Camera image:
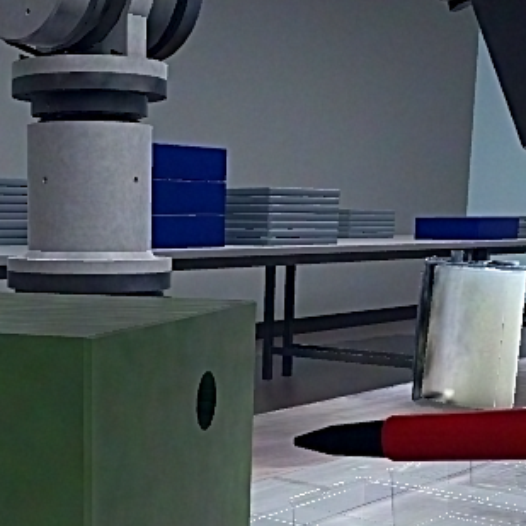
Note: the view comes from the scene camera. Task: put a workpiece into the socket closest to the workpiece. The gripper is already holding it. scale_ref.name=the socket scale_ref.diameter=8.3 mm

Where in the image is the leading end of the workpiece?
(294, 441)

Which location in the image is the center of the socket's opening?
(206, 400)

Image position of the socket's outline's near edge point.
(196, 399)

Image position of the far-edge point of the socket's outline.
(216, 401)

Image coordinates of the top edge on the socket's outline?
(209, 370)

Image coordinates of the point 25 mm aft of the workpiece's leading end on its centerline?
(492, 435)

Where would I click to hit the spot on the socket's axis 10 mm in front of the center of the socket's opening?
(276, 405)

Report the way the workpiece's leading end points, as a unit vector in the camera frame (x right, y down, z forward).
[-0.89, 0.03, 0.45]

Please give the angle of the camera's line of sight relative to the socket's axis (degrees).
71 degrees

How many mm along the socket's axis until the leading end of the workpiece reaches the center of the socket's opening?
13 mm

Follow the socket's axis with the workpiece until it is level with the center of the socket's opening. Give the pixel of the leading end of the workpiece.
(201, 433)

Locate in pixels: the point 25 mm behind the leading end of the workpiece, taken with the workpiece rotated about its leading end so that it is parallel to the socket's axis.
(493, 458)

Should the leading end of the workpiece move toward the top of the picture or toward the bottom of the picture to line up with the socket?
up

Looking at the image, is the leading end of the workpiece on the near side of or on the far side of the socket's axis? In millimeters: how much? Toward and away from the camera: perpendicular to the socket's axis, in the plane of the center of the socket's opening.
near side, 1 mm

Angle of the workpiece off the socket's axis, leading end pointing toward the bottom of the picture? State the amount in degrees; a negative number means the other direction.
6

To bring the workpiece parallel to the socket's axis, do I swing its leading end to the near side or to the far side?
near side

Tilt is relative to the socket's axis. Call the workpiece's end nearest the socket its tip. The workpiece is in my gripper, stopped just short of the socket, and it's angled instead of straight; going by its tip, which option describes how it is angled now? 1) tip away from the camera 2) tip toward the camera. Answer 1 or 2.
1
